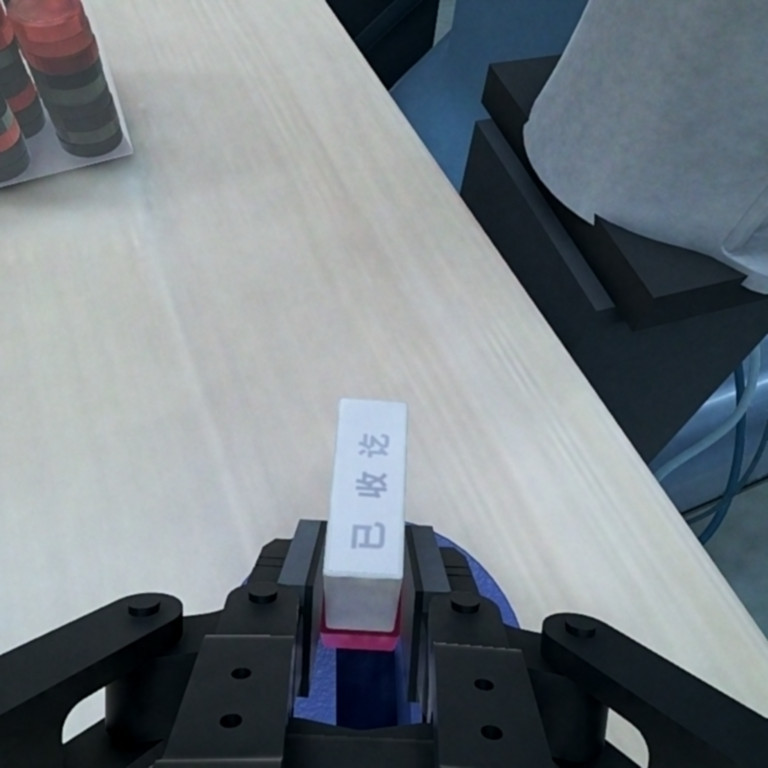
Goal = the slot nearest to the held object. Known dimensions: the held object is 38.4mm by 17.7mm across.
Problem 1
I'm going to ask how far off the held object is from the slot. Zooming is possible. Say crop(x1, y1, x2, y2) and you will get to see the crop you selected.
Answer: crop(80, 298, 550, 768)
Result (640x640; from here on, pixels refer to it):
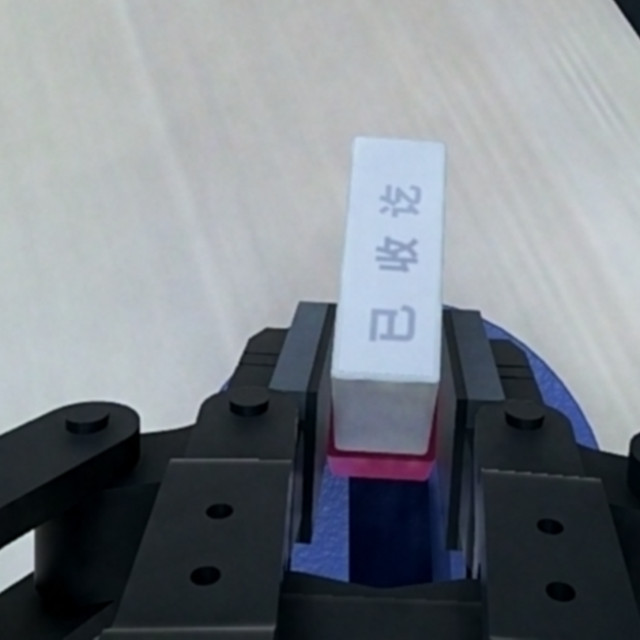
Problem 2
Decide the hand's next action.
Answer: Tilt the held object's back end 4° toward the top of the picture, pivoting on its lower end. Twist it 5° anticlockwise, as seen from its back end. Move the held object 3.2 mm to the right and 22.1 mm toward the bottom of the picture. Then push it straight in.
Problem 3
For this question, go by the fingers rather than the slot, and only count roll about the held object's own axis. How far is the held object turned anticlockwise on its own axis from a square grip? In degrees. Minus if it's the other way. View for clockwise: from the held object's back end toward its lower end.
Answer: -1
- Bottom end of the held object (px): [385, 371]
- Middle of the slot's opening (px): [398, 505]
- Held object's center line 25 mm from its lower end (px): [388, 335]
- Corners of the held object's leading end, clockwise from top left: [347, 272], [435, 277], [428, 480], [330, 475]
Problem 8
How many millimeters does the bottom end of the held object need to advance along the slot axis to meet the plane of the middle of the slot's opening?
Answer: Hard to tell when looking along the axis: about 7 to 26 mm. A side view would settle it.
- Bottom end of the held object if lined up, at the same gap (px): [401, 494]
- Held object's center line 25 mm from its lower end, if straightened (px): [393, 324]
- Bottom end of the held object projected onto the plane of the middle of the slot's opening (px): [383, 387]
